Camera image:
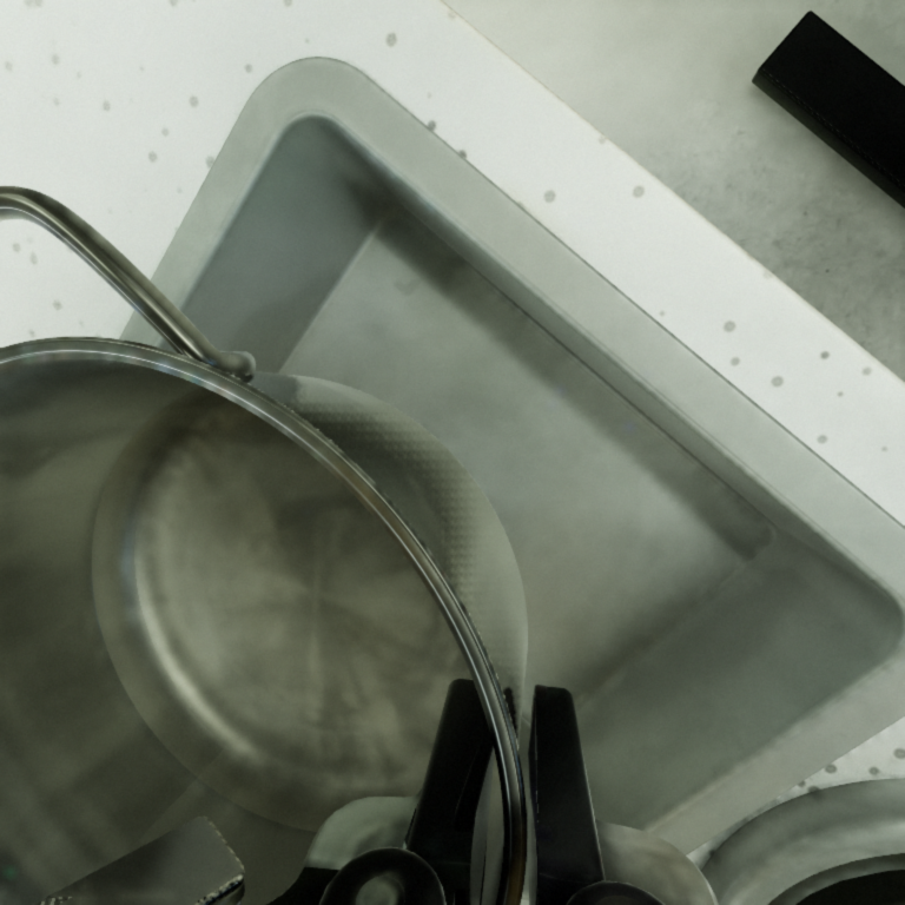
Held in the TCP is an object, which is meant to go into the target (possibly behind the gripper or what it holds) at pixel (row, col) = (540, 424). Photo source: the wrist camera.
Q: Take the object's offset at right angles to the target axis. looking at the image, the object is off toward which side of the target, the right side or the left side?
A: the left side
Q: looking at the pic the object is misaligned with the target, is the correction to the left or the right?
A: to the right
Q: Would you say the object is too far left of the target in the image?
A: Yes
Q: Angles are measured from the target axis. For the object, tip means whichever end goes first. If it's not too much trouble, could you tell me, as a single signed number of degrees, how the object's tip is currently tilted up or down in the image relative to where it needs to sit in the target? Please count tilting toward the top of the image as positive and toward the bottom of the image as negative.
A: -2°
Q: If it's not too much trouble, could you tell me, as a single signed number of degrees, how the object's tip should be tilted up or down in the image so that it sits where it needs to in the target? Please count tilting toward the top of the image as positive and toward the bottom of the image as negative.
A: +2°
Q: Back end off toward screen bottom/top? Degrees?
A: Toward screen top, 2°
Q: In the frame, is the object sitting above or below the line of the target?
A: Below
